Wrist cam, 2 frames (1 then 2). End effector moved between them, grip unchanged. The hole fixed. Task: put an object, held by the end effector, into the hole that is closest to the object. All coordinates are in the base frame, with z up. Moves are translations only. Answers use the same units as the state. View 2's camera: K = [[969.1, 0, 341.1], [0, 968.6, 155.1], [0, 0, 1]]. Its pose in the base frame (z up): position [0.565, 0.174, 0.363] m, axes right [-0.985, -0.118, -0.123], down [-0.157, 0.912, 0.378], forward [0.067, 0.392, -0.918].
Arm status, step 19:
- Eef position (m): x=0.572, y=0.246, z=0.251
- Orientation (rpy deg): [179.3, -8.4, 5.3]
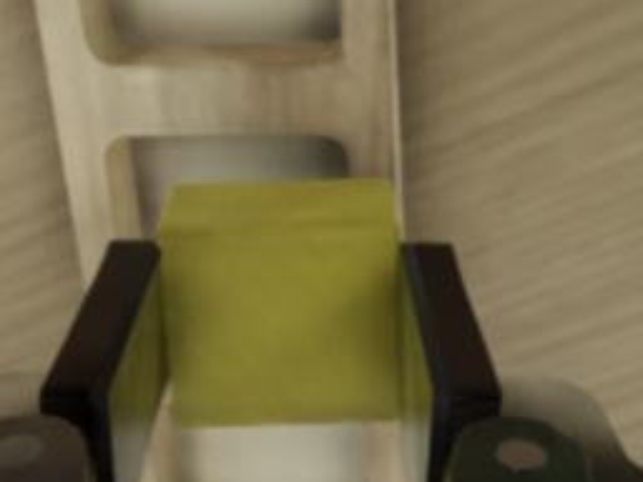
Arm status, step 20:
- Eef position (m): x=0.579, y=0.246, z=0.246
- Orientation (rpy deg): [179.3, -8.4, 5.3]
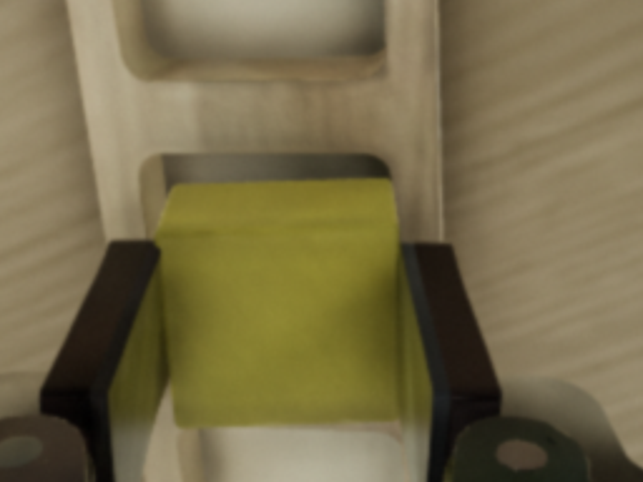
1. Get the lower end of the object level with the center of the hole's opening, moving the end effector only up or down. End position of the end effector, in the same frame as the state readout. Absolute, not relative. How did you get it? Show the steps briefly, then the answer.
Now at x=0.579, y=0.246, z=0.246
Move by x=0.000, y=0.000, z=-0.008
x: 0.579 + 0.000 = 0.579
y: 0.246 + 0.000 = 0.246
z: 0.246 - 0.008 = 0.238
=> x=0.579, y=0.246, z=0.238
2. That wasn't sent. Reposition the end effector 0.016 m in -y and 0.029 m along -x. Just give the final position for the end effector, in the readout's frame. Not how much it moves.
x=0.550, y=0.230, z=0.246
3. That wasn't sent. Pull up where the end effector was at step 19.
x=0.572, y=0.246, z=0.251
